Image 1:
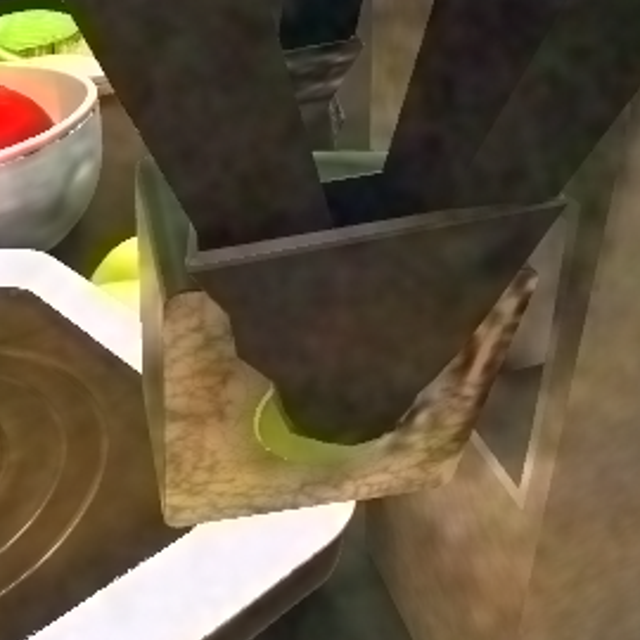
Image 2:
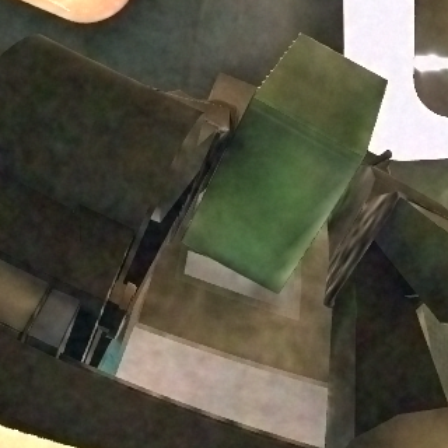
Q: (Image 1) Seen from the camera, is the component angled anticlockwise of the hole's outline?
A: No
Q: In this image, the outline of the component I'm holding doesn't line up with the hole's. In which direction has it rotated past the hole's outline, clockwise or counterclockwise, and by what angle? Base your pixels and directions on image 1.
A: Clockwise, 11°.
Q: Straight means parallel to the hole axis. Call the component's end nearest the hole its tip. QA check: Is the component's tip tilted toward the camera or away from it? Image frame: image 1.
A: The tip is tilted 2° away from the camera.
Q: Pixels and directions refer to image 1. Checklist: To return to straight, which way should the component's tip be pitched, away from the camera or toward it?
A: The tip should be pitched 2° toward the camera.
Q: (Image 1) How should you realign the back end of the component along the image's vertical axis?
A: Tilt it down
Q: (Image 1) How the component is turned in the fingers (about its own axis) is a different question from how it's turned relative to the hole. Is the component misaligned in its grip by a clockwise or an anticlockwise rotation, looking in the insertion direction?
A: Clockwise
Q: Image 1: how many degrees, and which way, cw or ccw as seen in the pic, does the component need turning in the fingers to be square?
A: 9° ccw
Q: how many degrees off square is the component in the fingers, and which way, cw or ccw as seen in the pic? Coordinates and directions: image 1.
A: 9° cw
